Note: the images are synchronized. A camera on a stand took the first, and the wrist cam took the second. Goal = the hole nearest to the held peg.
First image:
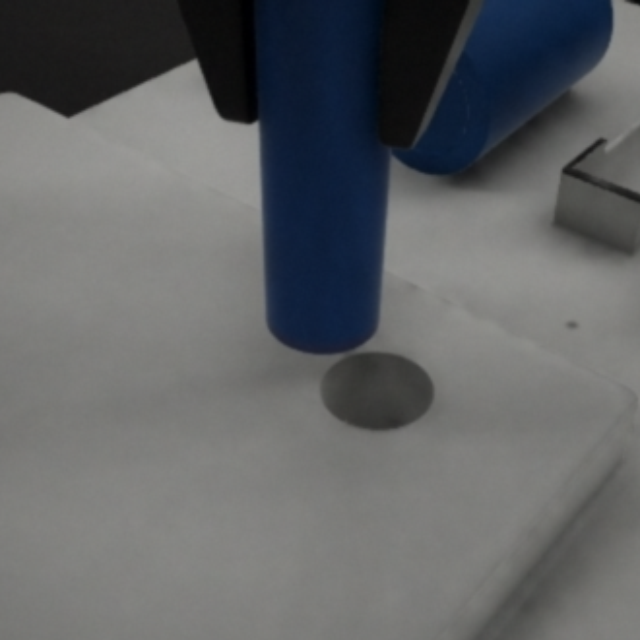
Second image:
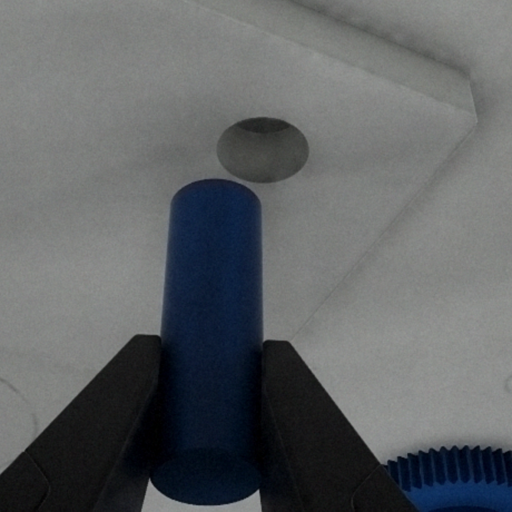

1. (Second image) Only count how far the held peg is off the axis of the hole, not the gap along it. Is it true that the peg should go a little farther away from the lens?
No
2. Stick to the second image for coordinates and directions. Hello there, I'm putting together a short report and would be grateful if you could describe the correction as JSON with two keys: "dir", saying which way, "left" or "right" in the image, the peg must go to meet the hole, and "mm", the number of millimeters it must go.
{"dir": "right", "mm": 8}
